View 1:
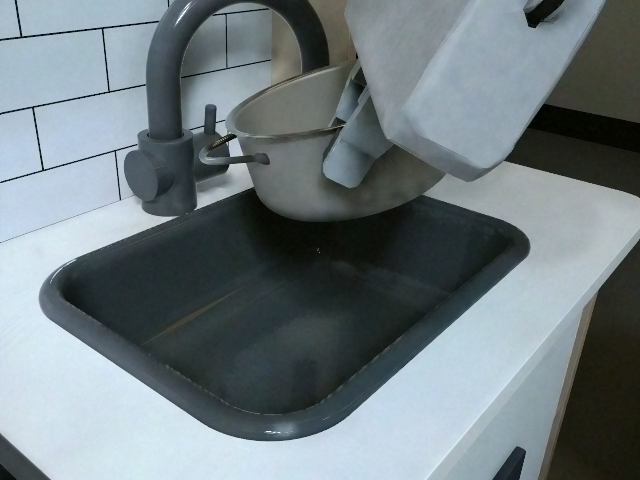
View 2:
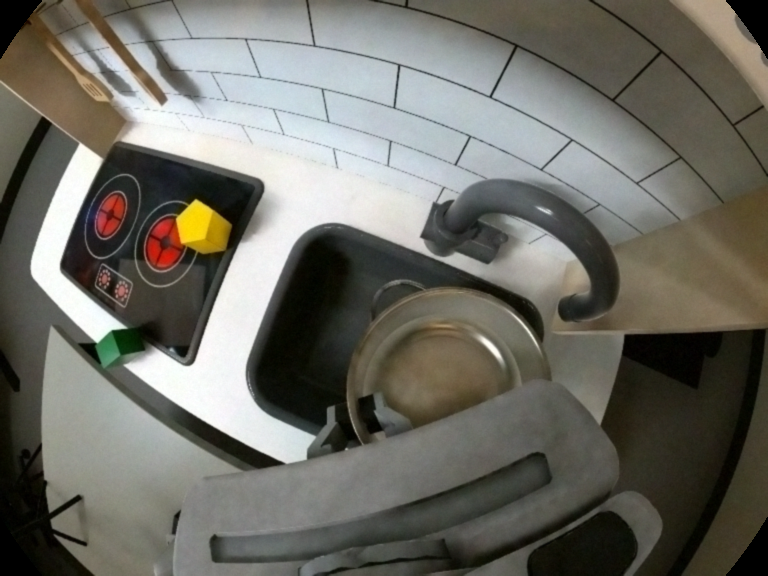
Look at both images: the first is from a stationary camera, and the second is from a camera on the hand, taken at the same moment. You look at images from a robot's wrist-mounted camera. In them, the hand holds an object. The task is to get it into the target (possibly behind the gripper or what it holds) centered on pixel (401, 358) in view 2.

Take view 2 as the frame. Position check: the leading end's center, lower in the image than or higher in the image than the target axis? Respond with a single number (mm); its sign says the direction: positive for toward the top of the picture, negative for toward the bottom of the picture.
-22.7

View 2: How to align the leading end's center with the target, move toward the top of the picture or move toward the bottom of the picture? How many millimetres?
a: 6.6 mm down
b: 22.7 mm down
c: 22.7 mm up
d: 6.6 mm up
c

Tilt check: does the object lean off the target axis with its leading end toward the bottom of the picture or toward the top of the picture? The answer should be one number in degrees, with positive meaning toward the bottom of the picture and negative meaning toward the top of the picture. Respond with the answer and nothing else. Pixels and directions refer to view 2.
16

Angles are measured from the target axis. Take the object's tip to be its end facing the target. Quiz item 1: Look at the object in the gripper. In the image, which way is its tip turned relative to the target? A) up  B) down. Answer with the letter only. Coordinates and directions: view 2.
B

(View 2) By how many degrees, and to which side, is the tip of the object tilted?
5° to the right
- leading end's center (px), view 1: (359, 181)
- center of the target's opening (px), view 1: (303, 253)
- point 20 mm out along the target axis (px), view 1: (304, 220)
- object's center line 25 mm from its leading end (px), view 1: (349, 139)
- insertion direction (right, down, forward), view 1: [-0.04, 0.89, 0.46]
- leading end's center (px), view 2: (442, 392)
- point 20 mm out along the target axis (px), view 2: (403, 360)
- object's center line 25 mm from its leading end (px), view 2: (447, 390)
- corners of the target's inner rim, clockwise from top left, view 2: (314, 219), (545, 312), (481, 479), (244, 394)
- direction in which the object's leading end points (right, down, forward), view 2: [0.05, 0.39, 0.92]
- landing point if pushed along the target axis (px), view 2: (433, 384)
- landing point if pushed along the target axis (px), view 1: (355, 239)

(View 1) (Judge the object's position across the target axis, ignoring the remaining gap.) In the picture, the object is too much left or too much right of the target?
Too much right

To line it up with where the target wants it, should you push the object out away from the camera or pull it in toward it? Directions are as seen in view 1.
Pull in

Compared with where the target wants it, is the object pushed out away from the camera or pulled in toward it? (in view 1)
Pushed out
